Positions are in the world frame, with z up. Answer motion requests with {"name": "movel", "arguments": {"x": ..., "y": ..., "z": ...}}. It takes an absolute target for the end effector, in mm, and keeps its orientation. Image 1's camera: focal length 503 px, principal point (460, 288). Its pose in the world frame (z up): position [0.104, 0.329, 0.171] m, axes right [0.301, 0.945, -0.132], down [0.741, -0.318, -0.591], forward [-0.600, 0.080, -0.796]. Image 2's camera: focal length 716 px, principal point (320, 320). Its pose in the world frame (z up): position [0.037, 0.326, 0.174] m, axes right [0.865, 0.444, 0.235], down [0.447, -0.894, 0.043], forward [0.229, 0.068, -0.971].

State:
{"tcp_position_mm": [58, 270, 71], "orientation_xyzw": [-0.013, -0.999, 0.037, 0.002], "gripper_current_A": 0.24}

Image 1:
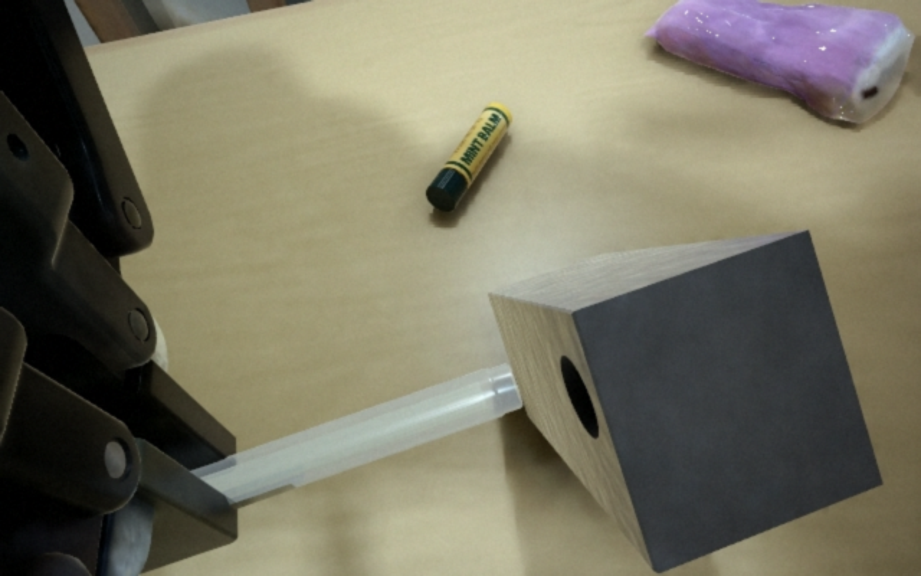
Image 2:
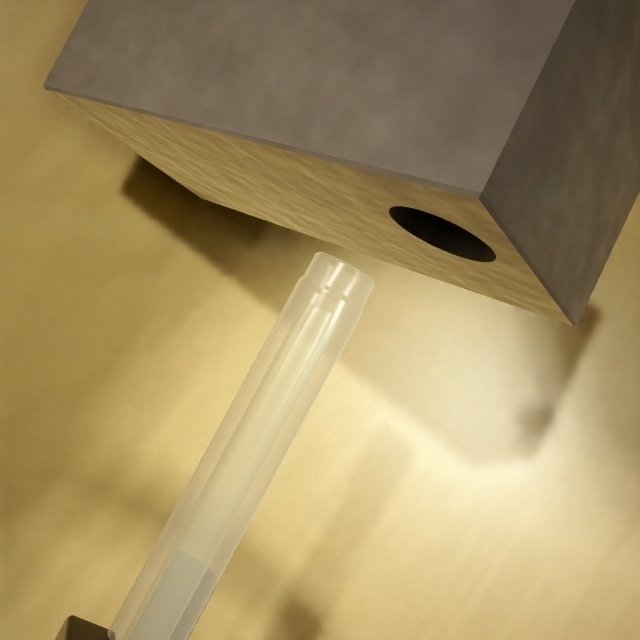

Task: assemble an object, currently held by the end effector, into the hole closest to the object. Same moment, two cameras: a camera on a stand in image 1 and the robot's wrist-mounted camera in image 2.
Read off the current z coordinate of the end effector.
71
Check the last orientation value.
[-0.013, -0.999, 0.037, 0.002]
